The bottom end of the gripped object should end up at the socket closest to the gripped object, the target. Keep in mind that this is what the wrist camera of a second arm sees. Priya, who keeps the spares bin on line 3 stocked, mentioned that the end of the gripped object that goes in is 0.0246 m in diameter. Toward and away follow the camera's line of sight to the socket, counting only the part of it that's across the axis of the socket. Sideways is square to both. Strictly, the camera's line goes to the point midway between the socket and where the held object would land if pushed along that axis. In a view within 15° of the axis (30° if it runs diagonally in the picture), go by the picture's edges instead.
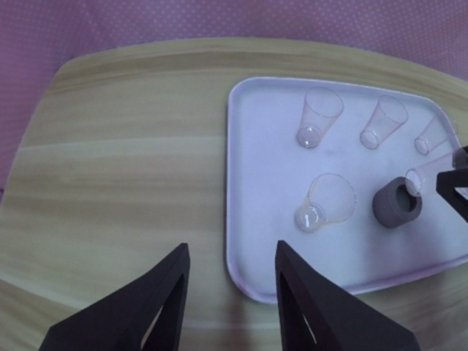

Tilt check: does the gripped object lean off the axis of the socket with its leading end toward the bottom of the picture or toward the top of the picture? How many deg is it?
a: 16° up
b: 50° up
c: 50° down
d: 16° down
a

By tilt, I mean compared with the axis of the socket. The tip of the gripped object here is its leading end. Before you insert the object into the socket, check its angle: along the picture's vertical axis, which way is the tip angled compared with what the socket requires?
Up

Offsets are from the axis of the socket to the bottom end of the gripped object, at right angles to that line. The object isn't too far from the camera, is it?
Yes, it is.

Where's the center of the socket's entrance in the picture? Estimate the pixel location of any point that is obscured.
(406, 197)

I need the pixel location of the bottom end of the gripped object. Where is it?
(412, 182)

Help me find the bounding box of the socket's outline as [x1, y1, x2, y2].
[395, 184, 416, 211]

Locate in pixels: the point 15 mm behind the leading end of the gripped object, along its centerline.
(425, 179)

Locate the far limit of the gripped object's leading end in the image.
(419, 178)

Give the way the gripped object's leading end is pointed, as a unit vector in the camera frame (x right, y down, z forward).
[-0.13, 0.17, 0.98]

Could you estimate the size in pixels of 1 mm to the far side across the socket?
0.8

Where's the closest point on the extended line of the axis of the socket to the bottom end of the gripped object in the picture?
(412, 194)

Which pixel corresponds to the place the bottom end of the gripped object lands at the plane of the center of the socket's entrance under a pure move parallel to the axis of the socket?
(406, 186)
